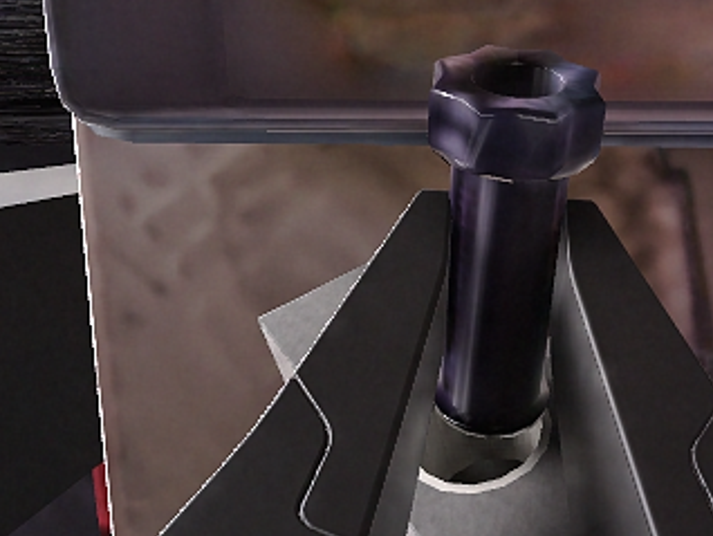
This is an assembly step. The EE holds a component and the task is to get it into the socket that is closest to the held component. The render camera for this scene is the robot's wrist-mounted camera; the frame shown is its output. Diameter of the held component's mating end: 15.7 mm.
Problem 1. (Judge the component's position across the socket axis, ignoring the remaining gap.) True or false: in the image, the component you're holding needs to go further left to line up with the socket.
True
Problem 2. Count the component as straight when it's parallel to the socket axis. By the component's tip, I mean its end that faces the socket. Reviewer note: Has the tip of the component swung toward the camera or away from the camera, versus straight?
The tip has swung 3.5° toward the camera.
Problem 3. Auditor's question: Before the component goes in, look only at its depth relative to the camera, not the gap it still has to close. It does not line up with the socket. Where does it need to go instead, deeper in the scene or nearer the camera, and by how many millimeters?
Nearer the camera, 2.3 mm
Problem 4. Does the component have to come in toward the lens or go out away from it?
in
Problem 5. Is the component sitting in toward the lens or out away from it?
out
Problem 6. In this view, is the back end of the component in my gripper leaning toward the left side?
No
